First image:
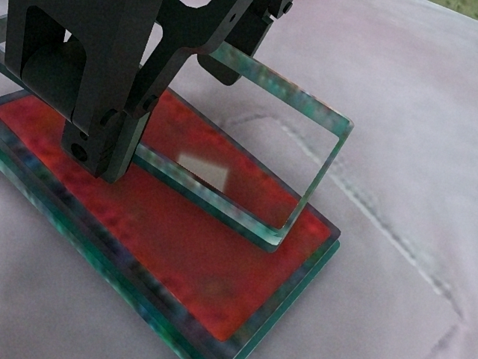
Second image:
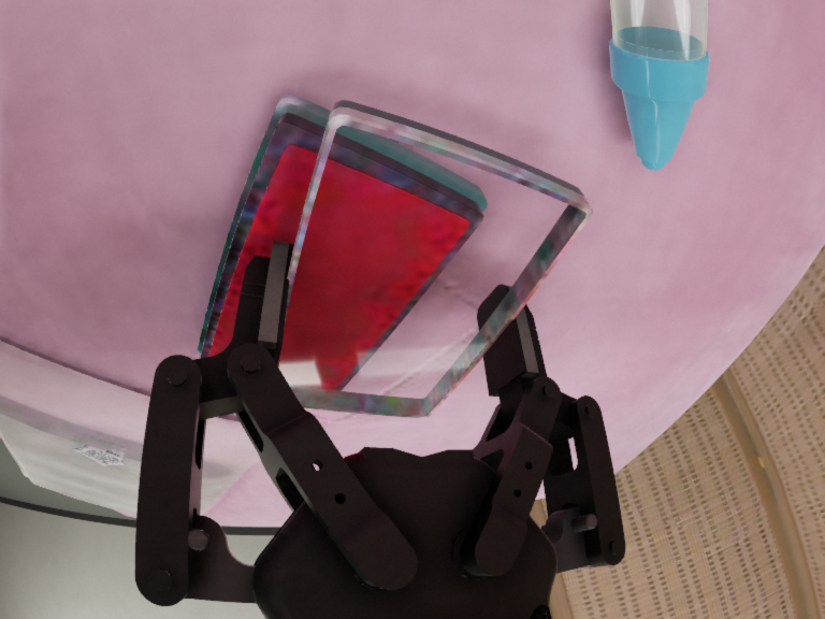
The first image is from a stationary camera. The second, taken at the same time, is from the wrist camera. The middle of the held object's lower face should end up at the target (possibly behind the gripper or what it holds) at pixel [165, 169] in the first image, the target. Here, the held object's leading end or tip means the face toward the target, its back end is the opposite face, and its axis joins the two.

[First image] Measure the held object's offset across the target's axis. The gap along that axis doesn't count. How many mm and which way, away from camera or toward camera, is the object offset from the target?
30.4 mm away from the camera.
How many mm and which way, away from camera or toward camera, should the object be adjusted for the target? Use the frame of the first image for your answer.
30.4 mm toward the camera.
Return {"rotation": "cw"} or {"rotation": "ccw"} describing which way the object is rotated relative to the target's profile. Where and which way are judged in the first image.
{"rotation": "ccw"}
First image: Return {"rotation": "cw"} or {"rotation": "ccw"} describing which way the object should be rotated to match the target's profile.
{"rotation": "cw"}
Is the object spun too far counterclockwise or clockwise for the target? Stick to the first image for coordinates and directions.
Counterclockwise
